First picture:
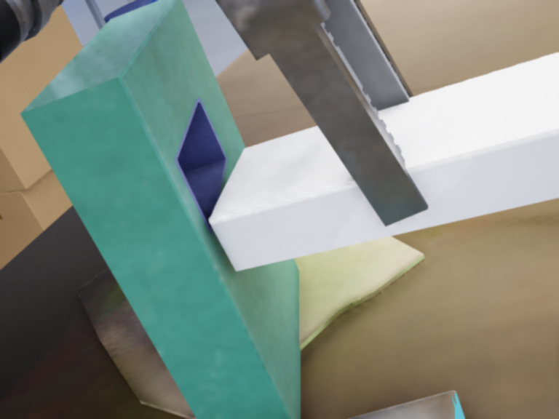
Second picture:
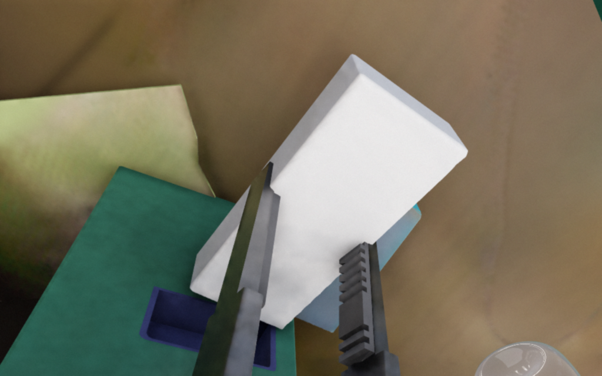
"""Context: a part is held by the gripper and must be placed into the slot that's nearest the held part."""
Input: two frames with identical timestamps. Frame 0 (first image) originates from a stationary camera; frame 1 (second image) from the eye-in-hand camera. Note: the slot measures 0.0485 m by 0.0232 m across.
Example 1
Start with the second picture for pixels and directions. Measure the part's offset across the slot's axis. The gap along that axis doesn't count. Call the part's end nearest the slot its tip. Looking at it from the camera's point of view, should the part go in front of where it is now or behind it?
front
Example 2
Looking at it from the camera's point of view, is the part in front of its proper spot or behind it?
behind
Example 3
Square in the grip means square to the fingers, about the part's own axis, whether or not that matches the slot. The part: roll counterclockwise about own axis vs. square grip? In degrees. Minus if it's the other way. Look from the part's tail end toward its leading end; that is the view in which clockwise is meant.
1
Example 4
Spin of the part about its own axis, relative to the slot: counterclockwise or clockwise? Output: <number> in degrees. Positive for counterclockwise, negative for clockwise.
1
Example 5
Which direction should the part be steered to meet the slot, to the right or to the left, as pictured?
It should be steered to the left.
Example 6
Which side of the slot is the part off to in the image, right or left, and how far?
Right, 2 mm
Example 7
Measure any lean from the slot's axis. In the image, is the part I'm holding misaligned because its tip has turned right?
No
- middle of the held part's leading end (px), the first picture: (238, 205)
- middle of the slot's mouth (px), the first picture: (204, 159)
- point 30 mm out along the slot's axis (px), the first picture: (294, 128)
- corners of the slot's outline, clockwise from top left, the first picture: (199, 99), (225, 159), (210, 228), (177, 160)
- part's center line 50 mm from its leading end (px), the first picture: (391, 163)
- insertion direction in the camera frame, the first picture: [-0.94, 0.30, 0.19]
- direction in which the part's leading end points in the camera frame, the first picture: [-0.90, 0.24, 0.36]
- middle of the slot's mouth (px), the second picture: (213, 328)
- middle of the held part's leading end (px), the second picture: (238, 294)
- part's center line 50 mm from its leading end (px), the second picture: (307, 216)
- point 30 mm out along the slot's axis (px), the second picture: (241, 275)
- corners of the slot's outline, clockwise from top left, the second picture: (159, 289), (270, 320), (270, 367), (145, 336)
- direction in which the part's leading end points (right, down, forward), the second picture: [-0.58, 0.68, 0.44]
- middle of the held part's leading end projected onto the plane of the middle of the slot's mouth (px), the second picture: (233, 303)
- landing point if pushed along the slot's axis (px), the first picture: (221, 211)
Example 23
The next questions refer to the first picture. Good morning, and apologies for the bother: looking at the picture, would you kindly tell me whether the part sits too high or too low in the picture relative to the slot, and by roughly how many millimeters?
Too low, by 17 mm
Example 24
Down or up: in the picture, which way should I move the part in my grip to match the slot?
up
